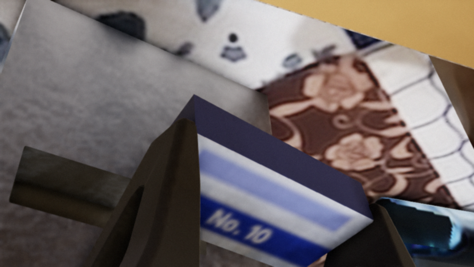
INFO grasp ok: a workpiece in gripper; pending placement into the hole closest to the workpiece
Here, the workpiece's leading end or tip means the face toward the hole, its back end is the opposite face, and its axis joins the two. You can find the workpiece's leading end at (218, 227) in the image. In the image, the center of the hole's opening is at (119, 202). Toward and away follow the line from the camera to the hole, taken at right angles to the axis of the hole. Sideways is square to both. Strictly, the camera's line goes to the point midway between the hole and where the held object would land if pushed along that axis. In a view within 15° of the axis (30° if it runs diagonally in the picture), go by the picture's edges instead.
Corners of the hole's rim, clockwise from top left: (24, 145), (205, 201), (206, 255), (7, 203)
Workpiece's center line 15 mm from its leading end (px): (255, 192)
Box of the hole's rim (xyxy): [7, 145, 206, 255]
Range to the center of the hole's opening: 15.0 cm
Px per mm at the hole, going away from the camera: 3.0
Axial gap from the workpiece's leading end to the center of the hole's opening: 20.0 mm
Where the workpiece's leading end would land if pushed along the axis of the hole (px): (180, 261)

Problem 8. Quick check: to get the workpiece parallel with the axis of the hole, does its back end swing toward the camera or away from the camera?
Toward

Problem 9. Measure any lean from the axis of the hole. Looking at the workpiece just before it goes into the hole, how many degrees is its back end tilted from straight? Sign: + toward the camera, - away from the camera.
-8.7°

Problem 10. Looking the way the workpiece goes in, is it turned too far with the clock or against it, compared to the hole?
With it

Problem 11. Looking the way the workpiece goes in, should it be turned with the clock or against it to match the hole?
Against it
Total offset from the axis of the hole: 23.2 mm
